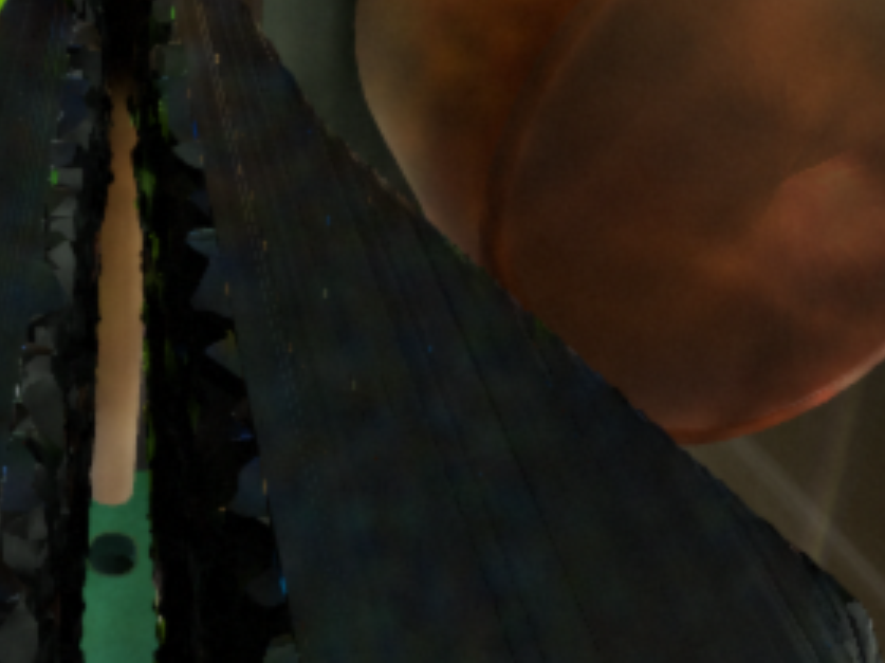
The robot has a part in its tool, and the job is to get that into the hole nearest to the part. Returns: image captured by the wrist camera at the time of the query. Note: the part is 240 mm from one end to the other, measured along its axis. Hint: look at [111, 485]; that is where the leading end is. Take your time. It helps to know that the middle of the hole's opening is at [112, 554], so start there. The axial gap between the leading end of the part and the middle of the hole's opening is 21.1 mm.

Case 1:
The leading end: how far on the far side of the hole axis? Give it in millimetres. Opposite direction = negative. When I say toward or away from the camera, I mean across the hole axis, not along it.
3.9

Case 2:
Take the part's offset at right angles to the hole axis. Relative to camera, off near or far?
Far

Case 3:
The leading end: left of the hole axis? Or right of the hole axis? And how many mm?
Left, 0.4 mm
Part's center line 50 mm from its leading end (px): [115, 327]
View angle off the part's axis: 21.9°
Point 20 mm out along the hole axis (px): [113, 511]
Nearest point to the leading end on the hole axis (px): [113, 508]
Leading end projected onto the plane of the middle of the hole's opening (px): [110, 532]
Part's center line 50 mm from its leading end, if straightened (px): [113, 325]
